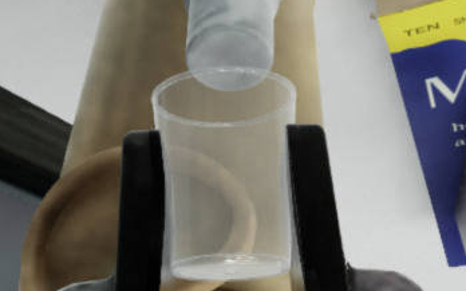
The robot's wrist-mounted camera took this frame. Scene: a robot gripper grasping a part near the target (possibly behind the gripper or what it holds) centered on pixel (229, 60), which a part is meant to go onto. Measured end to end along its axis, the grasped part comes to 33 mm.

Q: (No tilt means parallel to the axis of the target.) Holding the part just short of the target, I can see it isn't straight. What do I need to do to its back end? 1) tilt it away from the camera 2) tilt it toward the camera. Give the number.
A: 2
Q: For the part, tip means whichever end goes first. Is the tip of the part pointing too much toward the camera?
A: Yes
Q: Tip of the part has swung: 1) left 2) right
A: 1
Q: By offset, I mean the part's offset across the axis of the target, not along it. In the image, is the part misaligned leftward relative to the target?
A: Yes
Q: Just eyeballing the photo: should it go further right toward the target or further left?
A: It should go further right.
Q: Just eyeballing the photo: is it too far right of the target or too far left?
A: It's too far left.
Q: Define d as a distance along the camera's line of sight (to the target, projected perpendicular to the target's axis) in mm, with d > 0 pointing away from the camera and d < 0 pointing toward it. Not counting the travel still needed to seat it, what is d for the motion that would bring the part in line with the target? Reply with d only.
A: -3
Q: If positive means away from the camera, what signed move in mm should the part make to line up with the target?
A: -3 mm
